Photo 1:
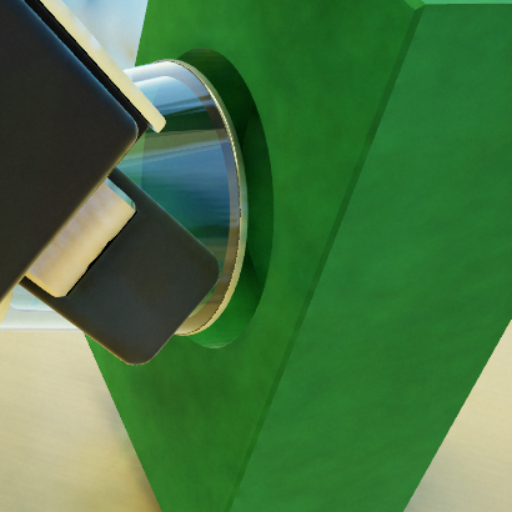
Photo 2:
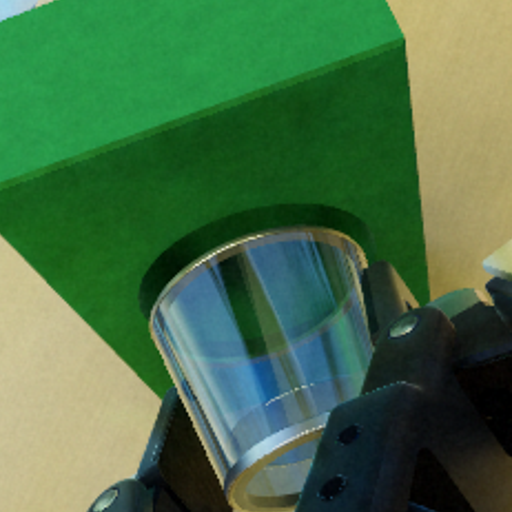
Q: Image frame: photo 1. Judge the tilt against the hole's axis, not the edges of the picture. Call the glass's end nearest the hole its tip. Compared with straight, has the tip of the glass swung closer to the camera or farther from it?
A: farther
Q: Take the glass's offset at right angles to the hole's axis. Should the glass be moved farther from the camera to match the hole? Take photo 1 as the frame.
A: No
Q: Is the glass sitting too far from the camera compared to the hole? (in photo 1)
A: Yes
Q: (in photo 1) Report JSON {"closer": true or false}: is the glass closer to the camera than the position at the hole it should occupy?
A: {"closer": false}
